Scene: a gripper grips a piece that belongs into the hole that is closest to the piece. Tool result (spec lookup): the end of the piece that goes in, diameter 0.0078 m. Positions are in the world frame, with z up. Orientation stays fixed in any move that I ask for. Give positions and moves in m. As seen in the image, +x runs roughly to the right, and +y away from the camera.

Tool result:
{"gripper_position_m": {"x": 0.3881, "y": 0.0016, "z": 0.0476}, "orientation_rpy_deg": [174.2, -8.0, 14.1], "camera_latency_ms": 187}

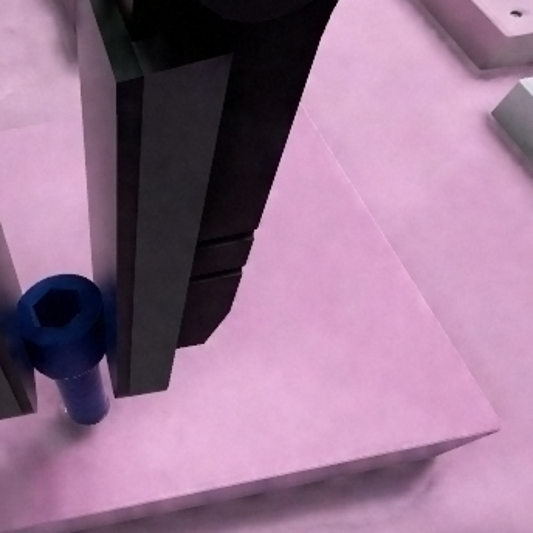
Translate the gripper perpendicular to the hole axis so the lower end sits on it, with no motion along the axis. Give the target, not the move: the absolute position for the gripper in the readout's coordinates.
{"x": 0.3880, "y": 0.0033, "z": 0.0476}
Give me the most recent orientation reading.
[174.2, -8.0, 14.1]
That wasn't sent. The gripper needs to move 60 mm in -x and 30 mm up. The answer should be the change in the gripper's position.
{"x": -0.0600, "y": 0.0000, "z": 0.0300}
